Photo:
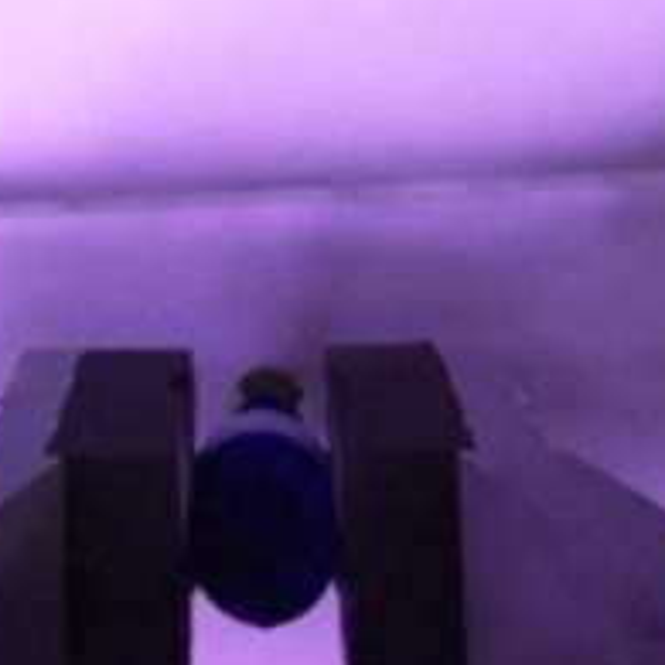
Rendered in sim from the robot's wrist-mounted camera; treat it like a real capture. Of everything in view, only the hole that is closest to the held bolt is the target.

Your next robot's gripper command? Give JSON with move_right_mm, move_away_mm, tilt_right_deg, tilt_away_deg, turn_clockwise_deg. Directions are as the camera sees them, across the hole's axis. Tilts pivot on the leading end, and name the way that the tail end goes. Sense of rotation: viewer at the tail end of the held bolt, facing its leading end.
{"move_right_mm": -0.2, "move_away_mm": -0.2, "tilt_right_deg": 0, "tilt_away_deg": 6, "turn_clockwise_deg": 0}
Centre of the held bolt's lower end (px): [268, 436]
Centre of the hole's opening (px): [268, 412]
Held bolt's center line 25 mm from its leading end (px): [262, 514]
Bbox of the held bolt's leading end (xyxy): [230, 391, 306, 482]
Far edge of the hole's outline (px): [264, 458]
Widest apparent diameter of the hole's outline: 91 px
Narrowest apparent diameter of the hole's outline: 79 px
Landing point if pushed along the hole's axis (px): [270, 415]
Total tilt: 6°
